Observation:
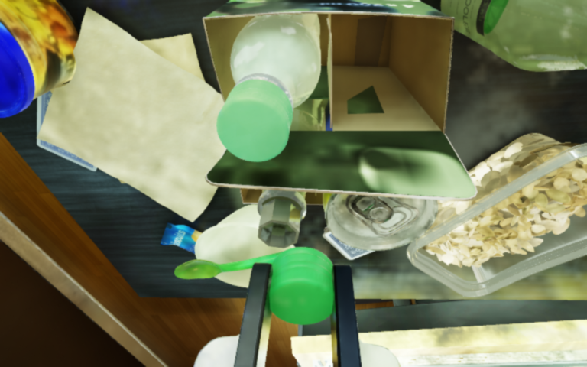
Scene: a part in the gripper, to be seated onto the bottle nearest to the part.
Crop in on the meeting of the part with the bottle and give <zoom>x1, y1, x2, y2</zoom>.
<zoom>230, 210, 370, 350</zoom>
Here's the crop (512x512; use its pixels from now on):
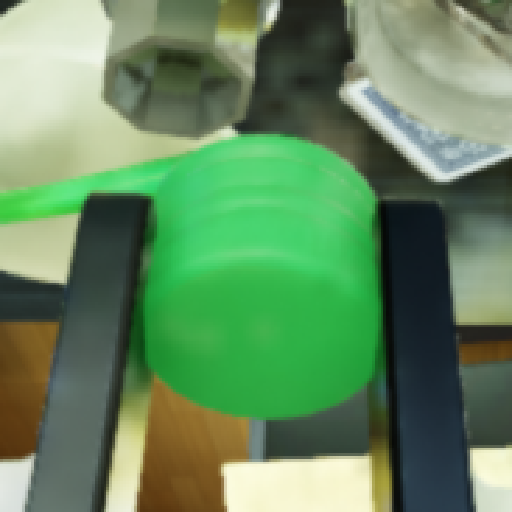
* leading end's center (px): (265, 209)
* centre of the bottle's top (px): (175, 90)
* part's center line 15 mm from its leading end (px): (261, 320)
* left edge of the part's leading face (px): (154, 198)
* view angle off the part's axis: 47°
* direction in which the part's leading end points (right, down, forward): [0.06, -0.50, 0.86]
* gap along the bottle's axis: 18.6 mm
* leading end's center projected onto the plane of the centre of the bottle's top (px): (271, 84)
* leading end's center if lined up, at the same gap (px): (158, 213)

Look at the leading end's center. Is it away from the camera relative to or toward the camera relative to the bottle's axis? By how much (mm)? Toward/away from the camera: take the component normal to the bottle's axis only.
toward, 2.8 mm

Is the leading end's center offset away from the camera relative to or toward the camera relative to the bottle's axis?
toward

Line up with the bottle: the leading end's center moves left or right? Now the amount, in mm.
left, 12.2 mm

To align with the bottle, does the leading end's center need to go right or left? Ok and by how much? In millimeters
left, 12.2 mm

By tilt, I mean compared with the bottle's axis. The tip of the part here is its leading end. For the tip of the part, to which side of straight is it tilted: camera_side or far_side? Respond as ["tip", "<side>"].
["tip", "far_side"]

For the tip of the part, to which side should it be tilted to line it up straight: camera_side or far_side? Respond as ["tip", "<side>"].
["tip", "camera_side"]
